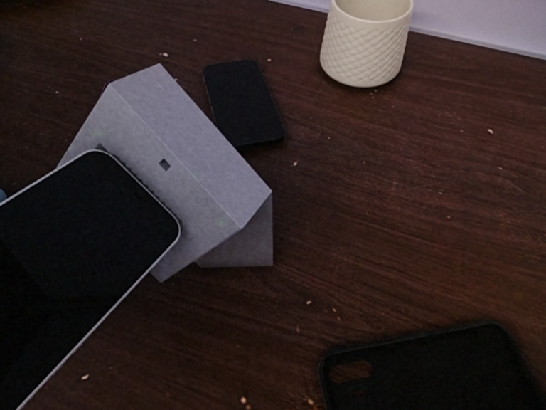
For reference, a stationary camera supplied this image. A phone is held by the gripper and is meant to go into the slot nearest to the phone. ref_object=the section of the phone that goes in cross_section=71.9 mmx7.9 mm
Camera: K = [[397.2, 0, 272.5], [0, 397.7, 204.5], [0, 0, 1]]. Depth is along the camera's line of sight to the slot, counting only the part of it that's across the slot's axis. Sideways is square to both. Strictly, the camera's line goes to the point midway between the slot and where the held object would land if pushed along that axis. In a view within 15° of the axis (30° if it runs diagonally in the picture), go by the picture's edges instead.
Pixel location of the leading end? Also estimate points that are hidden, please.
(143, 189)
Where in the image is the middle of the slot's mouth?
(139, 191)
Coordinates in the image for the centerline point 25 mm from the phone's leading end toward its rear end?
(113, 213)
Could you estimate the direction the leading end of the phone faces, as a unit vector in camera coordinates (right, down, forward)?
[0.41, -0.55, 0.72]
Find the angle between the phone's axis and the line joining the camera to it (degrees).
54°
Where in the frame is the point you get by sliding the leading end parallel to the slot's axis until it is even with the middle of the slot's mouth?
(146, 187)
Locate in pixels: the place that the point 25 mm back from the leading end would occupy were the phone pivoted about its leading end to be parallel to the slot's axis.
(114, 211)
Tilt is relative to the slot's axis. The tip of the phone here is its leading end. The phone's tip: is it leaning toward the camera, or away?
toward
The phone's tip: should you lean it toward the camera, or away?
away
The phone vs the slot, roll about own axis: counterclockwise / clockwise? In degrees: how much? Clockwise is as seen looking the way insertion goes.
Counterclockwise, 2°
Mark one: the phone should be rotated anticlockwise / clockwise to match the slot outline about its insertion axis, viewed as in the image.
clockwise
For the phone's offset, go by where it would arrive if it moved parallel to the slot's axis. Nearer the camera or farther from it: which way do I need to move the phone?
Farther from it.
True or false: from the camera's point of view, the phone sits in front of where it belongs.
True
